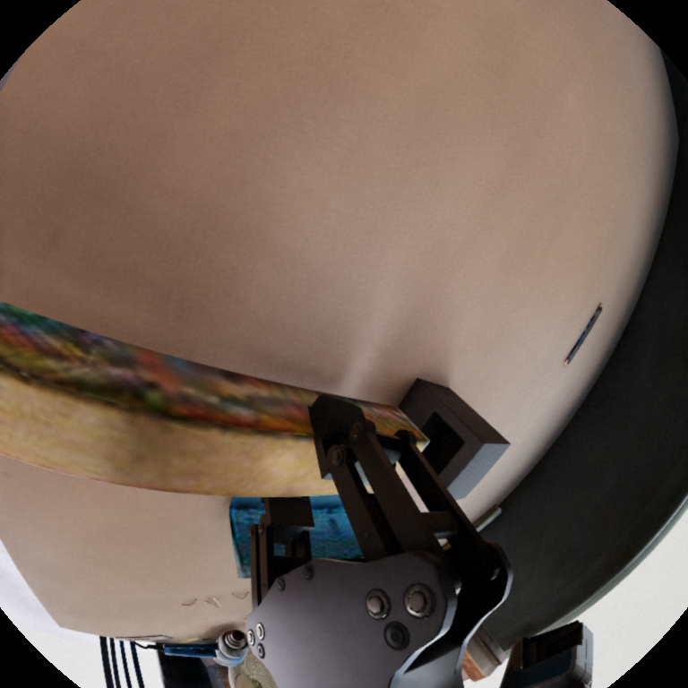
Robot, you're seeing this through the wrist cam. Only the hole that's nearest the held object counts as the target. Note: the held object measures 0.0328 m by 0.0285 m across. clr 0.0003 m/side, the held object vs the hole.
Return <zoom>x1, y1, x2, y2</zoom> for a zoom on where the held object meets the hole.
<zoom>170, 300, 520, 650</zoom>
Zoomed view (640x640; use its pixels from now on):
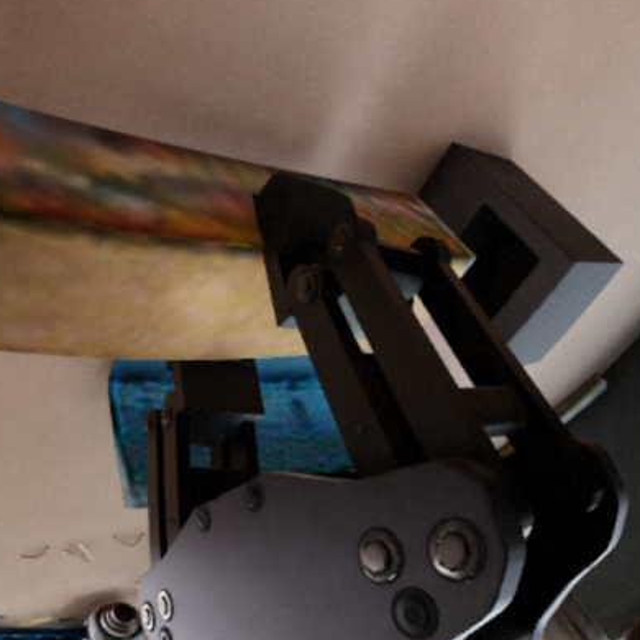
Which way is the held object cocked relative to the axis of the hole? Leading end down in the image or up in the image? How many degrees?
Up, 1°
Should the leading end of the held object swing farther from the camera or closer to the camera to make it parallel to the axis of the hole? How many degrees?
Closer, 5°
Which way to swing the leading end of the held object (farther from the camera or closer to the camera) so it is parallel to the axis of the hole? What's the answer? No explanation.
Closer
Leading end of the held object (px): (411, 269)
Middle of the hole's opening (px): (481, 269)
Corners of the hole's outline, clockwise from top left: (484, 201), (540, 259), (476, 337), (429, 276)
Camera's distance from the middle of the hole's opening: 18.1 cm
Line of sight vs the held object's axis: 38°
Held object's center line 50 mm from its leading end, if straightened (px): (257, 255)
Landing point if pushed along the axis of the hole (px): (478, 272)
